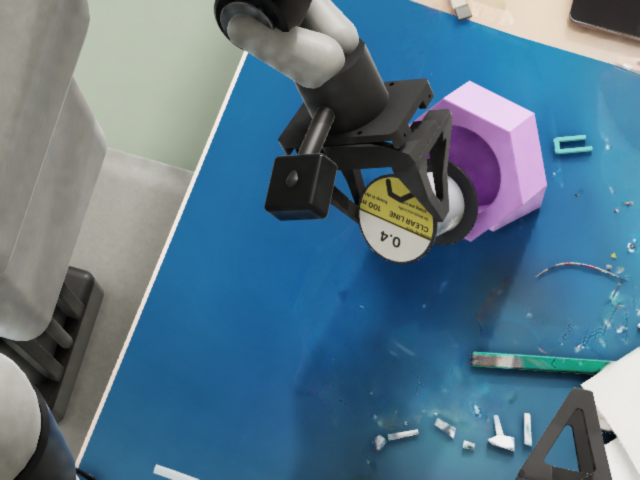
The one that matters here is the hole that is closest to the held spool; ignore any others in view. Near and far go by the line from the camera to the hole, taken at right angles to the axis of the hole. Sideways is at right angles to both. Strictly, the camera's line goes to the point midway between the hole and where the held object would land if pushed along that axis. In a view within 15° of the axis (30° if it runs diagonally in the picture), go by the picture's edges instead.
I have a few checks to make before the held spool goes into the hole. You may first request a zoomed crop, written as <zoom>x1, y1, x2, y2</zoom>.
<zoom>270, 40, 540, 310</zoom>
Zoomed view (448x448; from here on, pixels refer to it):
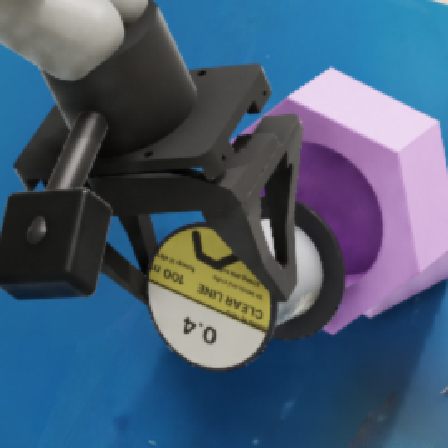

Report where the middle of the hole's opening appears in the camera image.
[310, 217]

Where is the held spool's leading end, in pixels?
[281, 267]

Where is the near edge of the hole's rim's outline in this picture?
[364, 175]

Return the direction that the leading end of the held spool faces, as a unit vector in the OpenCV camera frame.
[0.56, -0.23, 0.80]

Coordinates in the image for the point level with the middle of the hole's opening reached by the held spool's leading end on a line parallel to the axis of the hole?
[292, 258]

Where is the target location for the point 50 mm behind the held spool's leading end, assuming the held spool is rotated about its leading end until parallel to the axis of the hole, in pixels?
[233, 304]

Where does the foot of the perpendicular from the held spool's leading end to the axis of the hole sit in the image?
[299, 225]

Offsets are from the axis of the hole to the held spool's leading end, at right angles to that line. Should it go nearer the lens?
Yes

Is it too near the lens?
No

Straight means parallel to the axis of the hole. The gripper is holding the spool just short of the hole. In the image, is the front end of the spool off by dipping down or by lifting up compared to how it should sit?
down

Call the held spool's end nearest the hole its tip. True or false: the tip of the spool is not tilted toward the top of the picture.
True

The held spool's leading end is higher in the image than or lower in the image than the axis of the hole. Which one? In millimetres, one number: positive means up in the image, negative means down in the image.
-10
